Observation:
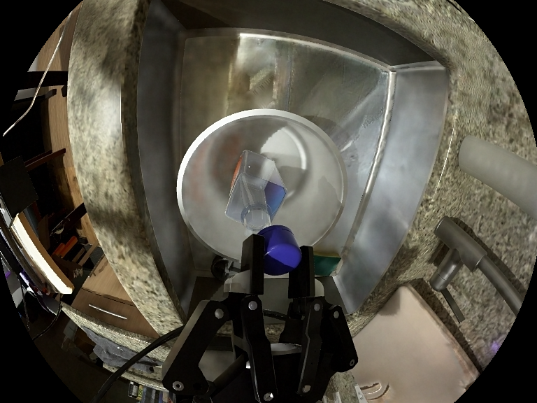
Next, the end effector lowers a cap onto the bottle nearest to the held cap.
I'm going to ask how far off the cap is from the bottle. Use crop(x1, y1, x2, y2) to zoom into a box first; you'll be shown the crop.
crop(210, 200, 330, 320)
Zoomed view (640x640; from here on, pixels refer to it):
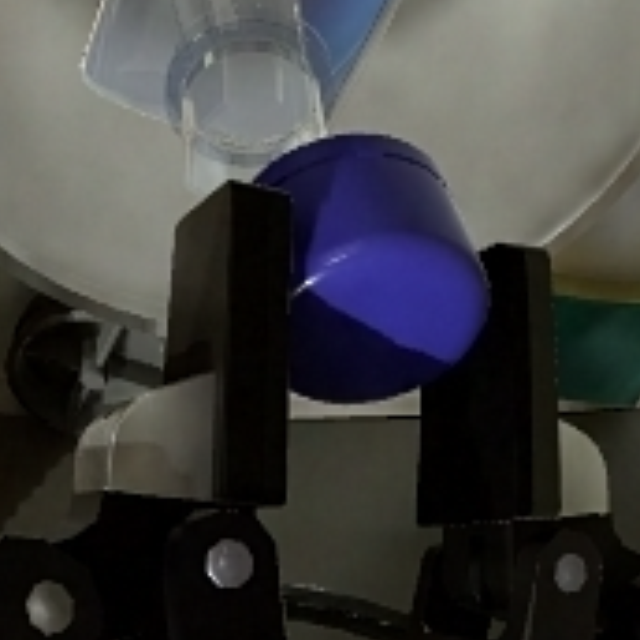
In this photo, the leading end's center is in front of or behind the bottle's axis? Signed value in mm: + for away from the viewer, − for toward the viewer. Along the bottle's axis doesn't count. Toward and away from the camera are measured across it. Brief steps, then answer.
Leading end at (341, 223), bottle at (254, 160)
Gap along the axis ≈ 29.8 mm
Pushed straight on, it lands at (320, 106)
Its miss has a component of 46.4 px toward the viewer
Scale that way ≈ 4.89 px/mm
Offset = 46.4 / 4.89 = 9.5 mm
Answer: -9.5
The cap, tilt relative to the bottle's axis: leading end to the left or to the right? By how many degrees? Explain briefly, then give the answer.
Leading end at (341, 223)
20 mm back along its center line: (375, 327)
If it were straight, that would be at (358, 325)
The difference has a component of 16.8 px to the right
At about 7.96 px/mm, that's 16.8 / 7.96 = 2.1 mm
Its tail end leans asin(2.1 / 20) = 6° that way, so its leading end points to the left
Answer: 6° left
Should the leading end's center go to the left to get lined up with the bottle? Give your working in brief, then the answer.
Leading end at (341, 223), bottle at (254, 160)
Gap along the axis ≈ 29.8 mm
Pushed straight on, it lands at (320, 106)
Its miss has a component of 72.5 px to the right
Scale that way ≈ 5.97 px/mm
Offset = 72.5 / 5.97 = 12.1 mm
Answer: Yes
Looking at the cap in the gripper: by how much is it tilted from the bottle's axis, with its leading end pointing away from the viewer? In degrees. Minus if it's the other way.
-3
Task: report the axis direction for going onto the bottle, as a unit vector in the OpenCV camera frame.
[-0.09, -0.47, 0.88]
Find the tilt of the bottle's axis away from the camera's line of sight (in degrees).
37
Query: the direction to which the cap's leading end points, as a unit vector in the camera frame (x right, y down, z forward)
[-0.20, -0.49, 0.85]
